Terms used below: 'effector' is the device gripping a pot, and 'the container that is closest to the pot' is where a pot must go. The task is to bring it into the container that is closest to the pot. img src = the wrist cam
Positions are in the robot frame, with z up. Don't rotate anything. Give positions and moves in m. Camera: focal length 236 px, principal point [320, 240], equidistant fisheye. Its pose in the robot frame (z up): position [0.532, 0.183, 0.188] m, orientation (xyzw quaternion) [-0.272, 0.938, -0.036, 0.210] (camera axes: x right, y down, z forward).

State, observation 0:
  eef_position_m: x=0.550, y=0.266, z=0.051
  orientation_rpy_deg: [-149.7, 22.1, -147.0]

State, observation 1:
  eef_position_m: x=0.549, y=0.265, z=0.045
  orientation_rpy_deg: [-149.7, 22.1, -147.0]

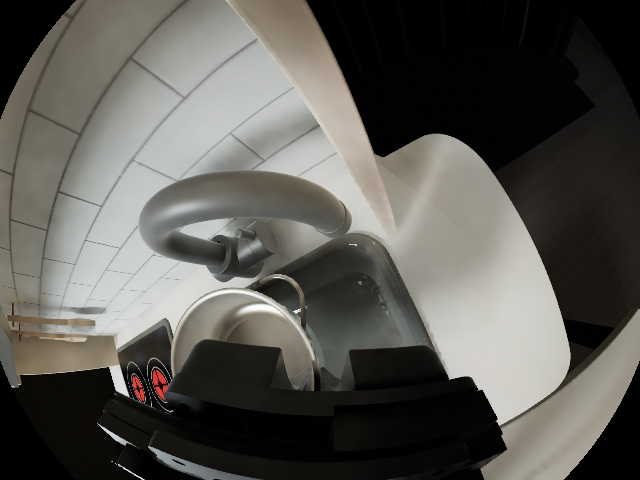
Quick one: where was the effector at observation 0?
x=0.550, y=0.266, z=0.051
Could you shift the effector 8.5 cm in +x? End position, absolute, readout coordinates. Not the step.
x=0.634, y=0.265, z=0.045
